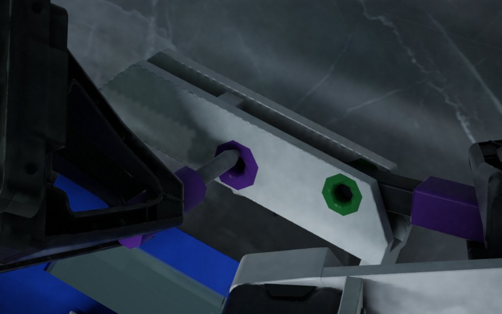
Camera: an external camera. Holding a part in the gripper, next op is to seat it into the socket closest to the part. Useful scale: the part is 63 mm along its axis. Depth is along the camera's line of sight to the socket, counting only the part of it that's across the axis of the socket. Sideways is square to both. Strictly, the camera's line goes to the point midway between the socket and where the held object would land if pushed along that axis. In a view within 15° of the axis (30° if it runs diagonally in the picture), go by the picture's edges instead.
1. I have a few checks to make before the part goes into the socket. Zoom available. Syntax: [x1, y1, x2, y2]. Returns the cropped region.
[180, 110, 280, 210]
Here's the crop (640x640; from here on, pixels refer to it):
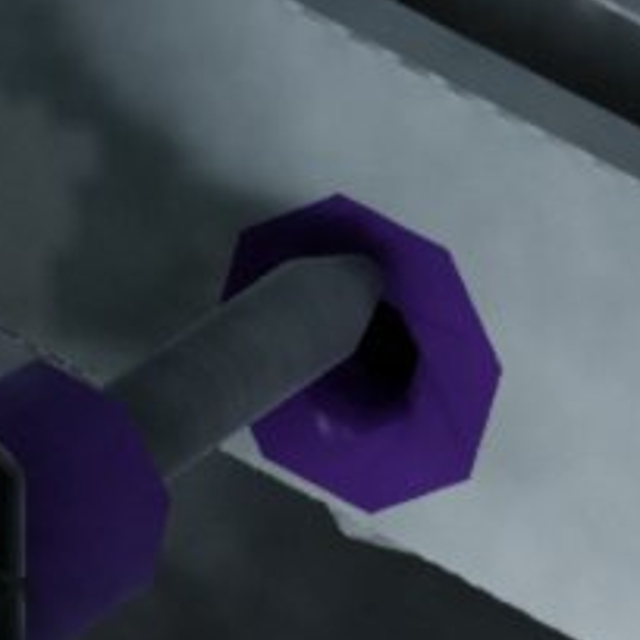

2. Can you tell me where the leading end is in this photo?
(367, 275)

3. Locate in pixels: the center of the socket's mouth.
(354, 354)

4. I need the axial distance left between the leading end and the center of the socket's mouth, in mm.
1 mm

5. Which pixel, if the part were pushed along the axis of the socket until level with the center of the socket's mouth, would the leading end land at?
(378, 268)

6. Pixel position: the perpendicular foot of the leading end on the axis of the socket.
(344, 361)

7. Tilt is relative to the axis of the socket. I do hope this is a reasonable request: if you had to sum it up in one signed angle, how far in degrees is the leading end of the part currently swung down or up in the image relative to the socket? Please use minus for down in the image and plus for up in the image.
+2°

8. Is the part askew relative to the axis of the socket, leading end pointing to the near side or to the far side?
near side

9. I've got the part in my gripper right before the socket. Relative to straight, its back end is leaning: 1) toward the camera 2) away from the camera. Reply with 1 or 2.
2

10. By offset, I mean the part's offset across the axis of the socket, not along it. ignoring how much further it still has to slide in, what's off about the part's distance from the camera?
it's too close

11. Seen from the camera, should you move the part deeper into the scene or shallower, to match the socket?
Deeper

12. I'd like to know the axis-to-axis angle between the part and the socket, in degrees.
6°
